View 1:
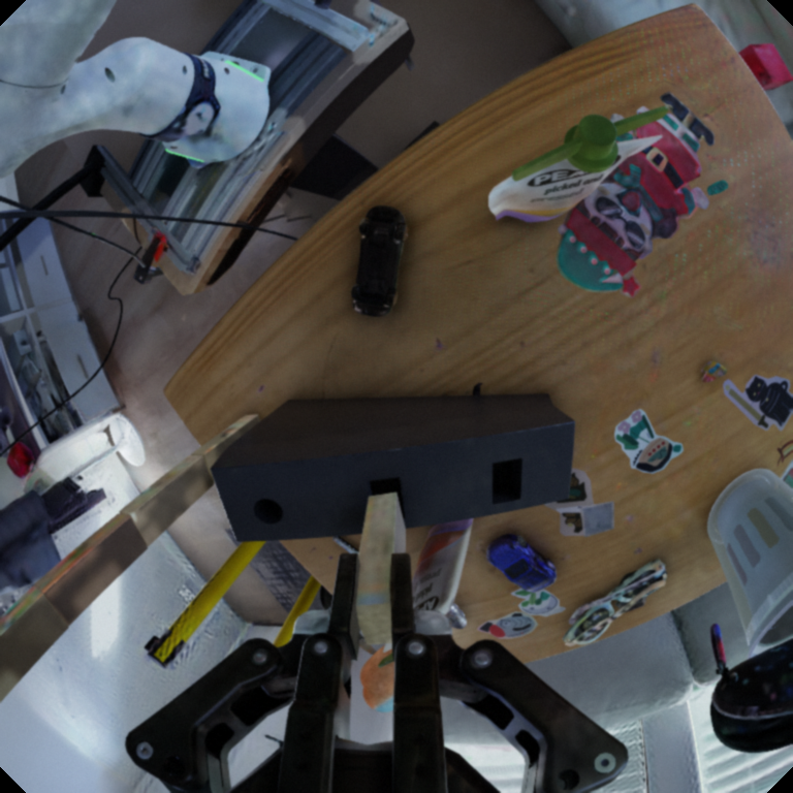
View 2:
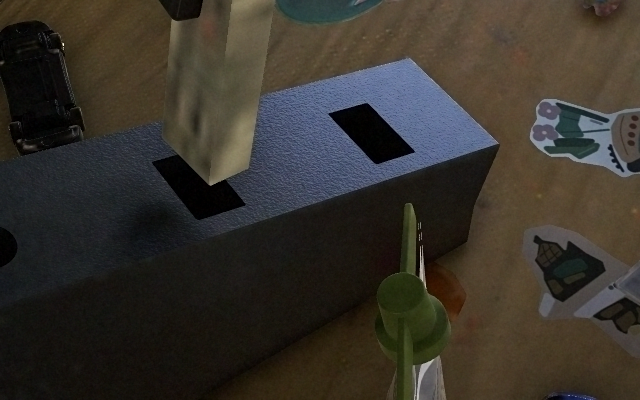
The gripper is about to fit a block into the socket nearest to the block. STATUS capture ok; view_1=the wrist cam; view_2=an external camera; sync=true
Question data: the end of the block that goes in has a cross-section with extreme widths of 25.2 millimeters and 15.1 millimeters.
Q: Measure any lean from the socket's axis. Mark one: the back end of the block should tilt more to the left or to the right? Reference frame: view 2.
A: right
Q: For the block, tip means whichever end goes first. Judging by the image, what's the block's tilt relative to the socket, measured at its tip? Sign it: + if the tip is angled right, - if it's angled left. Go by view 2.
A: 4°
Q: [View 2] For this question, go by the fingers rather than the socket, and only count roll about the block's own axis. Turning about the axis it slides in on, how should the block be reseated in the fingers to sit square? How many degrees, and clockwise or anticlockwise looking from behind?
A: 10 degrees clockwise
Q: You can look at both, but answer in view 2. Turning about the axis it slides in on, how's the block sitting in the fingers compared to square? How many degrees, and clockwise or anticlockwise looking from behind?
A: 10 degrees anticlockwise
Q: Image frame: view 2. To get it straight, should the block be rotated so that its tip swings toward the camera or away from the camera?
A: Toward the camera
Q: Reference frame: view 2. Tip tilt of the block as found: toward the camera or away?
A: As found, the tip is tilted 3° away from the camera.
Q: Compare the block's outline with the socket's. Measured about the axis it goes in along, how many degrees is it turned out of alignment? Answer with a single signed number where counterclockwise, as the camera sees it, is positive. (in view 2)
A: +5 degrees
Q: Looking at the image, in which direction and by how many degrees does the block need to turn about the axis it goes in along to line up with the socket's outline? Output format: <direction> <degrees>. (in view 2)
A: clockwise 5
